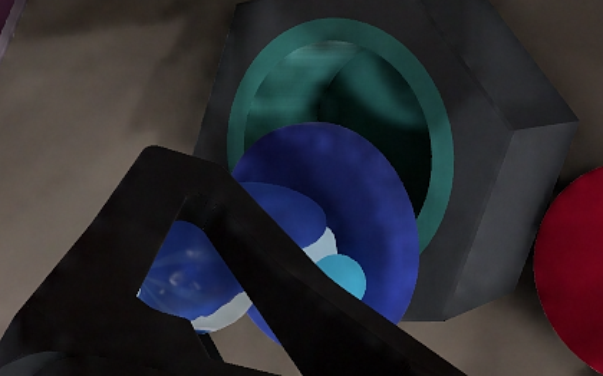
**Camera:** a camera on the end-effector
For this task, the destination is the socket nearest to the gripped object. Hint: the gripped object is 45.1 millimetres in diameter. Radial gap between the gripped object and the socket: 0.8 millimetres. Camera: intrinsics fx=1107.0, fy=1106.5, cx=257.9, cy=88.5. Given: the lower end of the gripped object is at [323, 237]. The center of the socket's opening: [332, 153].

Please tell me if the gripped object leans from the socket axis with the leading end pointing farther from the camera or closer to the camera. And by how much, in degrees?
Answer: Closer, 5.3°
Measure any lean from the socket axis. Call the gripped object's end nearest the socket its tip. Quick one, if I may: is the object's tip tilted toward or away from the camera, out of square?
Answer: Toward
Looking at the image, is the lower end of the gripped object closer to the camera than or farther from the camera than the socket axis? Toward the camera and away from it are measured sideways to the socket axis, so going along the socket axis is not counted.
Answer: Closer
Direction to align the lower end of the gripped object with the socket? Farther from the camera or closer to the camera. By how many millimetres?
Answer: Farther, 3.5 mm
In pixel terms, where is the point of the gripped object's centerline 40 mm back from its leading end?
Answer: [173, 272]
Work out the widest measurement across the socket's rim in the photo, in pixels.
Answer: 224 px
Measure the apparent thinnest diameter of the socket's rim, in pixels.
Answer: 186 px
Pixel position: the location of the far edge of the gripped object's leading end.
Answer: [242, 250]
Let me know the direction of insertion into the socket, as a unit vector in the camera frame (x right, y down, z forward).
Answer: [0.61, -0.03, 0.80]
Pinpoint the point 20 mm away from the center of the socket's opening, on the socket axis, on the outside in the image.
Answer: [275, 161]
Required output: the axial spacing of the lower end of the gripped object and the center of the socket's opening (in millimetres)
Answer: 13.8 mm
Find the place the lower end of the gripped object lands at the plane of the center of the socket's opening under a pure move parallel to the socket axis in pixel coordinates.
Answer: [361, 227]
